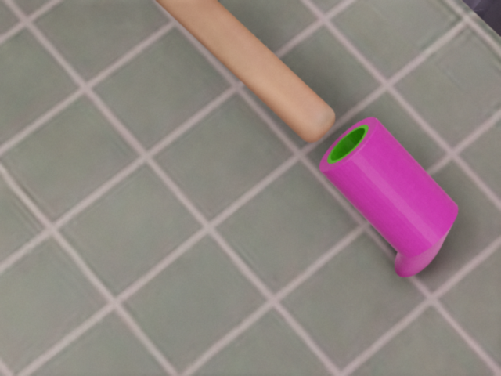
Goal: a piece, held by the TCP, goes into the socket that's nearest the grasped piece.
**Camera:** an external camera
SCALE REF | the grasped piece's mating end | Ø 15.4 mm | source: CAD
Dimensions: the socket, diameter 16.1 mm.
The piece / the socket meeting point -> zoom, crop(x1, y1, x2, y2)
crop(200, 20, 380, 200)
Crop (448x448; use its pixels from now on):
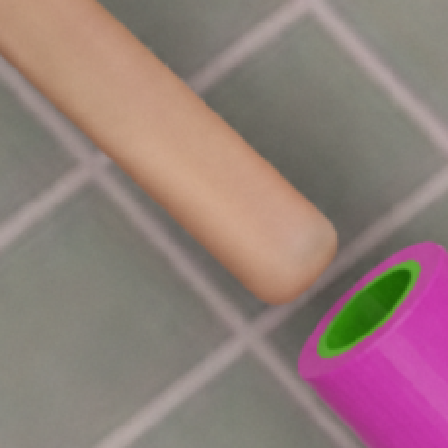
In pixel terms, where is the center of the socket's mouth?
[368, 309]
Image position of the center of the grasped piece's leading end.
[312, 277]
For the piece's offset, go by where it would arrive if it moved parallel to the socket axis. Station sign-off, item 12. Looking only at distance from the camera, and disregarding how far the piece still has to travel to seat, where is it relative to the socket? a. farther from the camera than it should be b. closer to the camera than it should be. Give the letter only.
a
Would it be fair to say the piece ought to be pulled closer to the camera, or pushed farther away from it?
pulled
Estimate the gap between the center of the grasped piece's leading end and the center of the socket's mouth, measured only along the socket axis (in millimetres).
7.1 mm
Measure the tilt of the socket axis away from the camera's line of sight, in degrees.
72.7°
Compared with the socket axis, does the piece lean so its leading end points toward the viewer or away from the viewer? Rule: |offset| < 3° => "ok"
Toward
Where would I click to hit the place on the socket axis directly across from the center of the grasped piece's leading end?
[335, 274]
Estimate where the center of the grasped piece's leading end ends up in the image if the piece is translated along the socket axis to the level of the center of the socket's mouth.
[345, 311]
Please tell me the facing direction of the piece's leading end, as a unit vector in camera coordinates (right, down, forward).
[0.73, 0.68, 0.11]
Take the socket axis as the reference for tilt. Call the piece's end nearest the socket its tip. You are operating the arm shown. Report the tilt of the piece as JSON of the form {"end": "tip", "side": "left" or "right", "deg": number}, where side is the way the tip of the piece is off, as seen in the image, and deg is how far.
{"end": "tip", "side": "right", "deg": 3.4}
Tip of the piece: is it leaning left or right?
Right.
